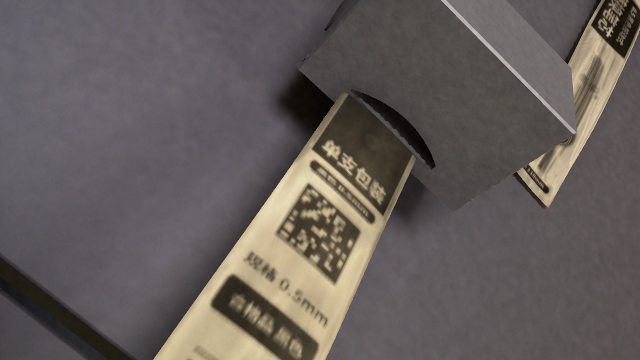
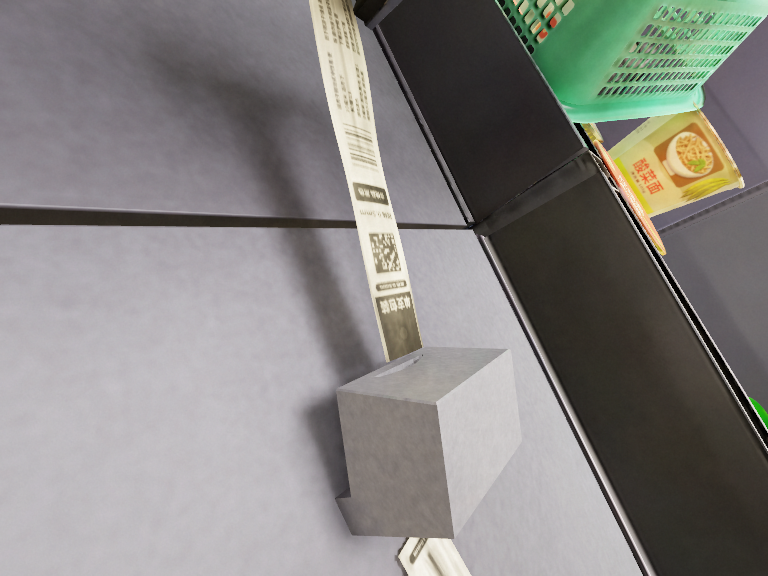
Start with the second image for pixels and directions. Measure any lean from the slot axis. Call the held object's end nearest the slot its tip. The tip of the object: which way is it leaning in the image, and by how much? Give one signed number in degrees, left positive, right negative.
-4°

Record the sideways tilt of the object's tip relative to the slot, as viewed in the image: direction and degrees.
Right, 4°

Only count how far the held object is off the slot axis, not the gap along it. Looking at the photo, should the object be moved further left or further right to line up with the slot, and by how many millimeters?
Further left, 1.3 mm

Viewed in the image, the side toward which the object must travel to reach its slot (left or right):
Left

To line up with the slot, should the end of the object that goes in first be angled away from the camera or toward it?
away

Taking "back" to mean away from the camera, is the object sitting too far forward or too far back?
too far back

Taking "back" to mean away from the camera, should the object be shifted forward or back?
forward
